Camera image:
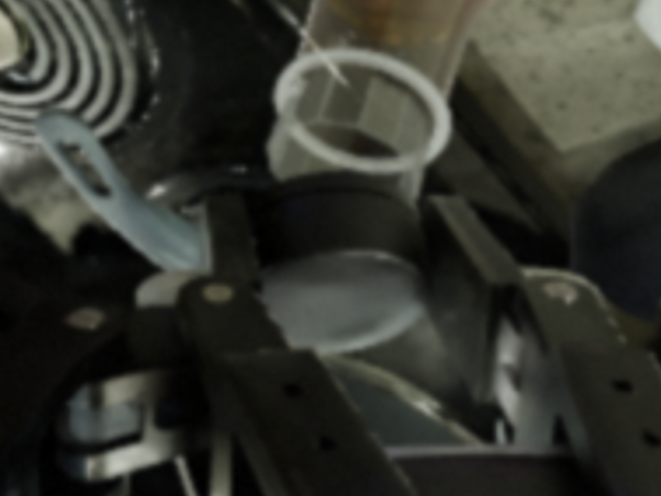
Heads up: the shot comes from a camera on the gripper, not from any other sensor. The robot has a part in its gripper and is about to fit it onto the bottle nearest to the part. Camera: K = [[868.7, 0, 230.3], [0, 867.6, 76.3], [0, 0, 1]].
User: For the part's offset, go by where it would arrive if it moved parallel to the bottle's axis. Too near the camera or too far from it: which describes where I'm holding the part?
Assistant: Too far from it.

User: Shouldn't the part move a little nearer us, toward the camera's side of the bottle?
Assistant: Yes

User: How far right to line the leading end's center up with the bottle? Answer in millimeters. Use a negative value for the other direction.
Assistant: 0.1

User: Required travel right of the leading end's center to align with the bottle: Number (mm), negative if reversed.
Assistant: 0.1

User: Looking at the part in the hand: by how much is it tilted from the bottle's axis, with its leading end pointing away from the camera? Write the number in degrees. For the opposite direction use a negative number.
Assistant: 5.6

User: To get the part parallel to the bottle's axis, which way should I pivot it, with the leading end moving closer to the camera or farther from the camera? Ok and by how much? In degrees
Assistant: Closer, 5.6 degrees

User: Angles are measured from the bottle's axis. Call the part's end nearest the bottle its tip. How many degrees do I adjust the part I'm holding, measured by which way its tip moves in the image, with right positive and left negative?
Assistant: 21.0°

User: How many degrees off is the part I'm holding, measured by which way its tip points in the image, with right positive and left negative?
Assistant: -21.0°
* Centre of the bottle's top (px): (341, 171)
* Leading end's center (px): (323, 228)
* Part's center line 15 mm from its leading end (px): (333, 293)
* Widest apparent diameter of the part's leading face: 191 px
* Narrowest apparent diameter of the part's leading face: 109 px
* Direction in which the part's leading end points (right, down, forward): [-0.05, -0.70, 0.71]

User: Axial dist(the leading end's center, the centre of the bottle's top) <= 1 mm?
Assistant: No
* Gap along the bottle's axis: 13.1 mm
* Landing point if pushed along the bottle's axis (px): (338, 178)
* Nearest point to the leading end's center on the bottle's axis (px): (325, 222)
